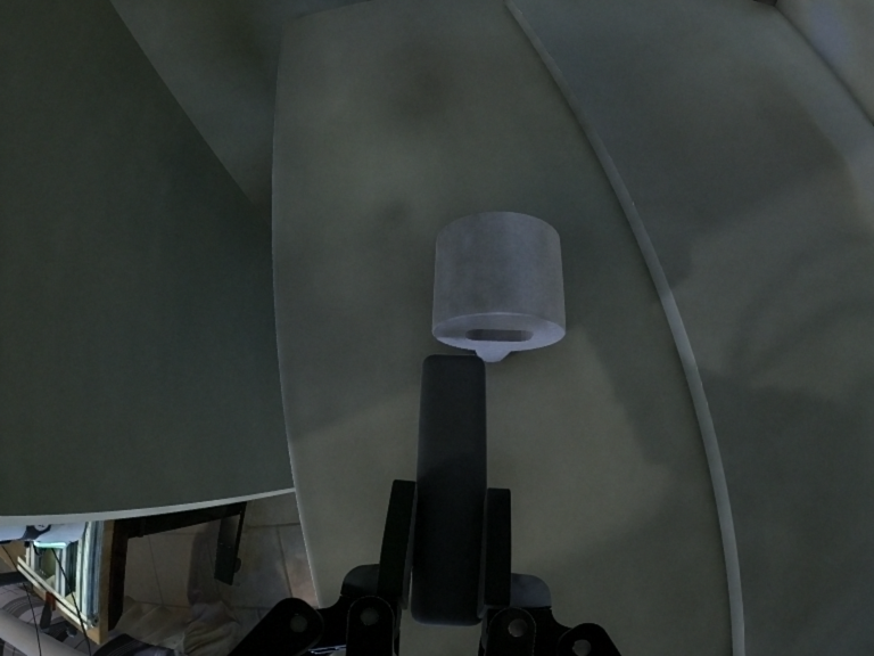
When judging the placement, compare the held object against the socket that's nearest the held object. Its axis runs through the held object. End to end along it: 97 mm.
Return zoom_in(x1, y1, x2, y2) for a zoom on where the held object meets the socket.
zoom_in(290, 320, 600, 630)
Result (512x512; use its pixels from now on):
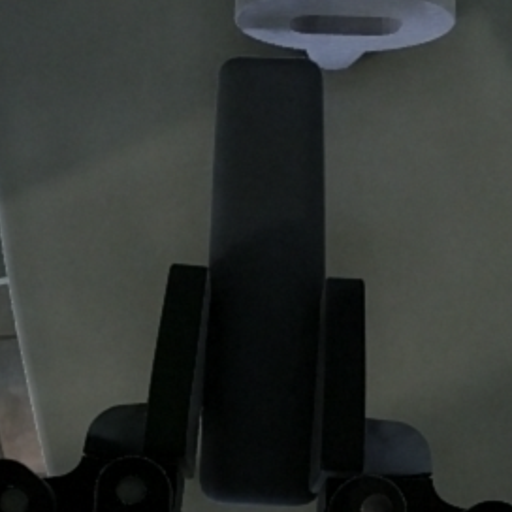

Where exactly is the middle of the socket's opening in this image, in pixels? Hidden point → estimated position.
(345, 26)

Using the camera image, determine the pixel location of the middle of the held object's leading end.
(270, 62)

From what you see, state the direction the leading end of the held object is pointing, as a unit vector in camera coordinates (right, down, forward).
[0.03, -0.87, 0.49]

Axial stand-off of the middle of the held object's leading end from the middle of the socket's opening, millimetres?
9 mm

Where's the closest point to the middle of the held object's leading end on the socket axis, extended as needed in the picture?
(345, 64)

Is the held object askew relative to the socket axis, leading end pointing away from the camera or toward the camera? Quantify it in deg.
away, 12°

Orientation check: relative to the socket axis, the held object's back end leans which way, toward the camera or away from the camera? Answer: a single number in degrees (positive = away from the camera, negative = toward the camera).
-12

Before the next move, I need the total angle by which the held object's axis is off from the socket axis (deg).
12°
